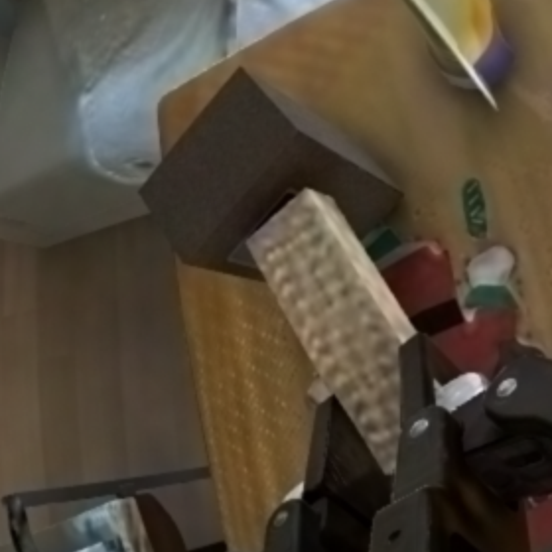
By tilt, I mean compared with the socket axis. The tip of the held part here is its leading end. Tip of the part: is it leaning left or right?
Right.

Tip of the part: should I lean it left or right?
Left.

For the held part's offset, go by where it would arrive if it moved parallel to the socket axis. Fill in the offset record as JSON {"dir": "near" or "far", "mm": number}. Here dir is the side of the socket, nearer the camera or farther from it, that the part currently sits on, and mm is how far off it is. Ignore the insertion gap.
{"dir": "near", "mm": 12}

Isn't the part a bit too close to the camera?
Yes

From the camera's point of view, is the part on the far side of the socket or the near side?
The near side

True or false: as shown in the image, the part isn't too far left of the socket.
True

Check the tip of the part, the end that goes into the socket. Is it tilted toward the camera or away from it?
Toward the camera

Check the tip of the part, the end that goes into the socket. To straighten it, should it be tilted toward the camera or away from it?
Away from it
